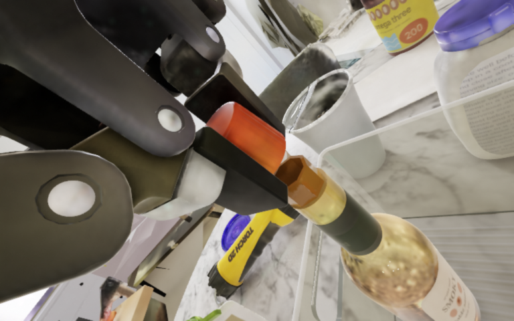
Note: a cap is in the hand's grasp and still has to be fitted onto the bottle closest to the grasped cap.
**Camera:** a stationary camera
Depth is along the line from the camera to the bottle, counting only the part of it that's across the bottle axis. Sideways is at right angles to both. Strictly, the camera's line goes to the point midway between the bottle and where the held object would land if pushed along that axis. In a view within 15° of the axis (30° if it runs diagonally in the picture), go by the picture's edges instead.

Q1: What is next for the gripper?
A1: Tilt the cap's rear end 4° up in the image and 8° away from the camera, pivoting on its leading end. Move the cap 2.2 mm up in the image and 1.0 mm away from the camera. Then guide it straight on.
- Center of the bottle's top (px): (287, 172)
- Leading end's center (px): (262, 158)
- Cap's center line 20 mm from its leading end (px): (219, 128)
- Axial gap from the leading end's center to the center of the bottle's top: 13.2 mm
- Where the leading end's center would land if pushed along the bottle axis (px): (284, 177)
